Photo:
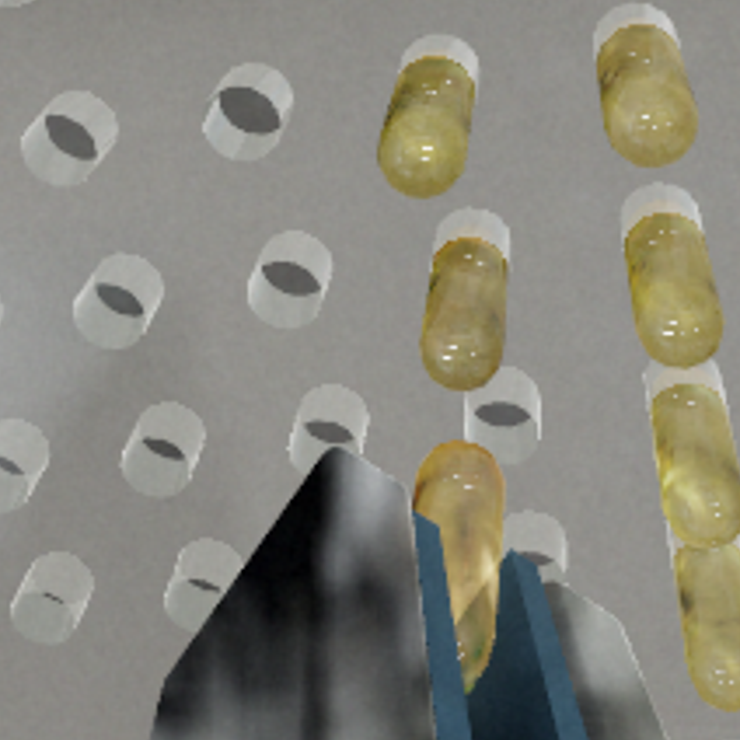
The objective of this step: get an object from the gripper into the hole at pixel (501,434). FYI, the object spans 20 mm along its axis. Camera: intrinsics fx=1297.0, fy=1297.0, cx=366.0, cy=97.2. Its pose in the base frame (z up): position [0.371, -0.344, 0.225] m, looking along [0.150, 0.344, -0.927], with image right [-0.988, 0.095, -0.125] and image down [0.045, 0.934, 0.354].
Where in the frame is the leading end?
(462, 456)

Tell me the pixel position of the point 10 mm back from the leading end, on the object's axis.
(452, 562)

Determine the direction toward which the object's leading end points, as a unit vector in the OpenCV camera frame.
[0.13, -0.41, 0.90]

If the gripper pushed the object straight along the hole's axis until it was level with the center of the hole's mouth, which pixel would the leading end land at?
(474, 327)

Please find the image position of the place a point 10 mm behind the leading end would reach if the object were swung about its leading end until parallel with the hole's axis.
(453, 554)

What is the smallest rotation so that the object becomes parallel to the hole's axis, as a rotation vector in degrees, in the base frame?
[4, -1, 0]

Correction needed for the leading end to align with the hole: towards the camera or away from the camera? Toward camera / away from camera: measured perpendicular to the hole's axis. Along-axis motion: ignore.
Away

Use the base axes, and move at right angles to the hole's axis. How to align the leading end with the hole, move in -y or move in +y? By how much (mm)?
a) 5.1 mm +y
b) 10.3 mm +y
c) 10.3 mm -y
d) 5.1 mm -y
b

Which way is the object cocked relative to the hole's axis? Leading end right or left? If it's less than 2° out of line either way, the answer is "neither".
neither

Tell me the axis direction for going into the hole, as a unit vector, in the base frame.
[0.00, 0.00, -1.00]

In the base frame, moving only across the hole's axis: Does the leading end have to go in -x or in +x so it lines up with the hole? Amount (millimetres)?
-x, 1.6 mm

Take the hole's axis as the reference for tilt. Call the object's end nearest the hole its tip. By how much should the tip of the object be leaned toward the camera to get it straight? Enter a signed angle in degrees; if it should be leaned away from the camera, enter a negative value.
-4°
